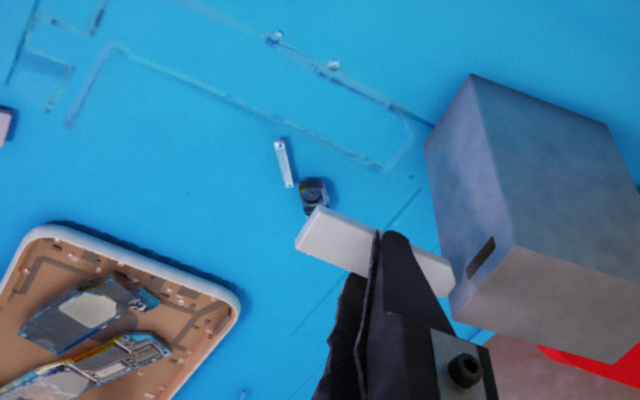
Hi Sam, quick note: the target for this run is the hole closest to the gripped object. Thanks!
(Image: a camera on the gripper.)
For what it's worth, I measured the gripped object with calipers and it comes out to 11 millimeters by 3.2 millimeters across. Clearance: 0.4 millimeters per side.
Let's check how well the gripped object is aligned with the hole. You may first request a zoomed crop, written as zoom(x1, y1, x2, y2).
zoom(200, 80, 520, 400)
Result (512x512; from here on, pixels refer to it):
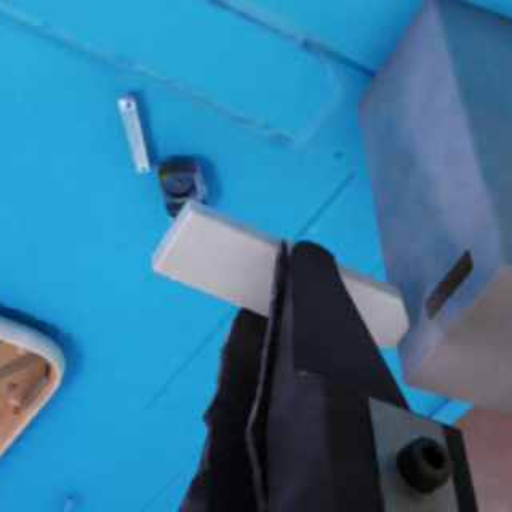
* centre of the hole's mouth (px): (448, 285)
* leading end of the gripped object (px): (401, 329)
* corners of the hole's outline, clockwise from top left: (468, 247), (473, 268), (429, 322), (425, 301)
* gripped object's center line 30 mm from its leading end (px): (221, 254)
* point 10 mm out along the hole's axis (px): (384, 265)
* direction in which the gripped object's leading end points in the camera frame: [0.87, 0.37, 0.33]
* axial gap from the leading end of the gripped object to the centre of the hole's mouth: 1.5 mm
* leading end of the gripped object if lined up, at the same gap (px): (439, 282)
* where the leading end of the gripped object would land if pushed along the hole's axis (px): (410, 332)

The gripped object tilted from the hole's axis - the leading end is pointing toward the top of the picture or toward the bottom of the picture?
down

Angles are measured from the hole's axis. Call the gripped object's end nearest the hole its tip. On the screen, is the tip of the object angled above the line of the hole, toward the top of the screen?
No

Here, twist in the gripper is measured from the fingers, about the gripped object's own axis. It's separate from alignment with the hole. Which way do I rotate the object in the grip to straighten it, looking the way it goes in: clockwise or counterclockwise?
clockwise

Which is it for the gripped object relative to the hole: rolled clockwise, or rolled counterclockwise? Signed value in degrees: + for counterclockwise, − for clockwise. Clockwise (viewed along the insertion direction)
12

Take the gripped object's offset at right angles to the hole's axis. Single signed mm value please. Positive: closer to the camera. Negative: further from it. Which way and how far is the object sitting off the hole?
-7.0

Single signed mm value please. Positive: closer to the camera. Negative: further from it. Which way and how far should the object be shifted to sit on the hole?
7.0

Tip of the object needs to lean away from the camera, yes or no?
No

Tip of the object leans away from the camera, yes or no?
Yes
